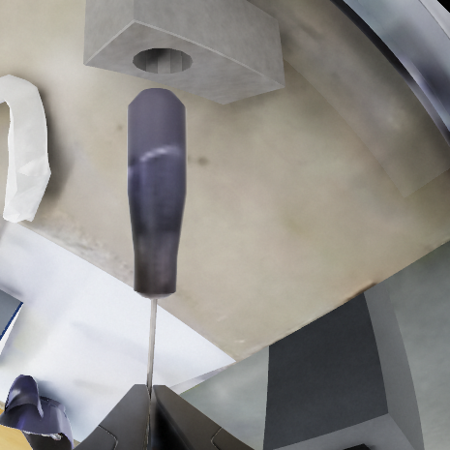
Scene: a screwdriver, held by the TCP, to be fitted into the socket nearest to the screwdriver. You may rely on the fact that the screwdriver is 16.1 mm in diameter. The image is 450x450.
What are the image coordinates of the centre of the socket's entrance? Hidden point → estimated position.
(162, 61)

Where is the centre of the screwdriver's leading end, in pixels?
(156, 94)

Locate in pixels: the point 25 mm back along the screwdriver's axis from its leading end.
(156, 178)

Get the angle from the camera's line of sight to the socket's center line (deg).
61

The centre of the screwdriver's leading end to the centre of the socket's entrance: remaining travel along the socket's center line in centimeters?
1.11 cm

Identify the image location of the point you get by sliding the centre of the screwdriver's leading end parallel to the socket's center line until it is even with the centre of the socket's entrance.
(156, 61)

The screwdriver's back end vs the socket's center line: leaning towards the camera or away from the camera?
away

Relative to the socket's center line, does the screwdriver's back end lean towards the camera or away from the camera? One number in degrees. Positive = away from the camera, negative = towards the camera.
+2
